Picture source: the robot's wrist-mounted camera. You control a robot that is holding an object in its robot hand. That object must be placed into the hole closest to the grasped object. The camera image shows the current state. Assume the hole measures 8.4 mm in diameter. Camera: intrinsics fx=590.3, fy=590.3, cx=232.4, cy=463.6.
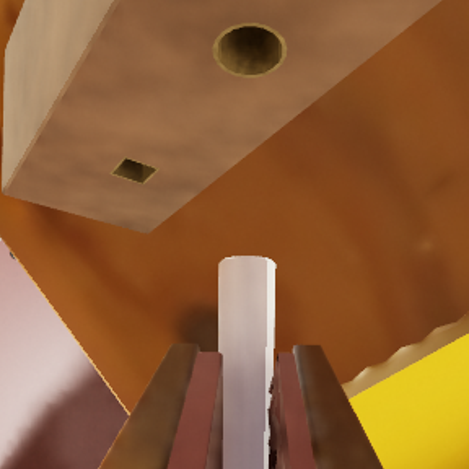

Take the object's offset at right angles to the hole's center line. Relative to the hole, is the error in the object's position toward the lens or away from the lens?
Away from the lens
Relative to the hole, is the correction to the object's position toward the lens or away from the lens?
Toward the lens
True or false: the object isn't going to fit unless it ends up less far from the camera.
True
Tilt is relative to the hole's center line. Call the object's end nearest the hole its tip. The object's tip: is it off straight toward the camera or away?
Toward, by 12°.
